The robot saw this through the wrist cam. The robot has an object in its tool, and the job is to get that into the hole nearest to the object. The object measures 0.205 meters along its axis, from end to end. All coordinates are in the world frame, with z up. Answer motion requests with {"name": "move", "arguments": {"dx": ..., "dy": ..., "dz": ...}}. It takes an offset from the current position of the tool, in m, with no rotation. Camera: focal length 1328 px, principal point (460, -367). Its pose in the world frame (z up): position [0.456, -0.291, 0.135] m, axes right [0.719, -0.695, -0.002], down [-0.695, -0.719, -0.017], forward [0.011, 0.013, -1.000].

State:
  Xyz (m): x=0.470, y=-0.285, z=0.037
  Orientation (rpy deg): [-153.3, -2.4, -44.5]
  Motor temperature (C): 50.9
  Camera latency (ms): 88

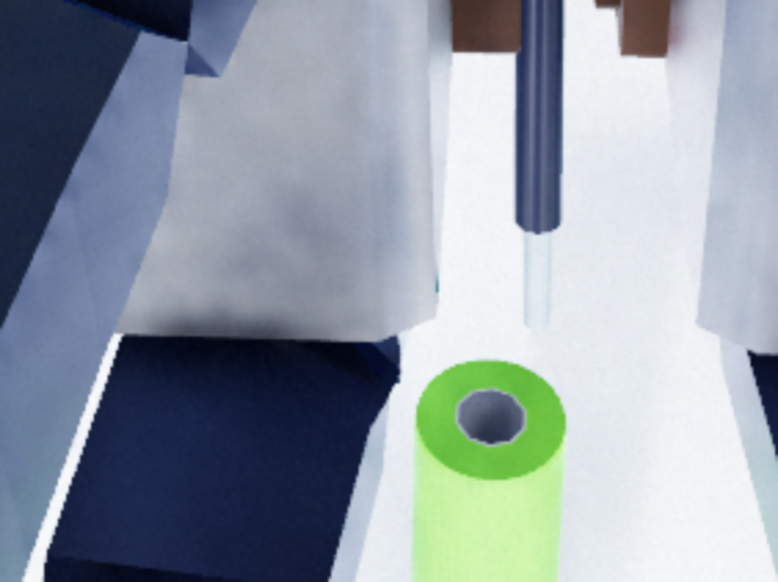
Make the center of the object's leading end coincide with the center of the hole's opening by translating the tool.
{"name": "move", "arguments": {"dx": -0.010, "dy": -0.005, "dz": -0.005}}
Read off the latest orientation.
[-153.3, -2.4, -44.5]
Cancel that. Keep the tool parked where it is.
{"name": "move", "arguments": {"dx": 0.000, "dy": 0.000, "dz": 0.000}}
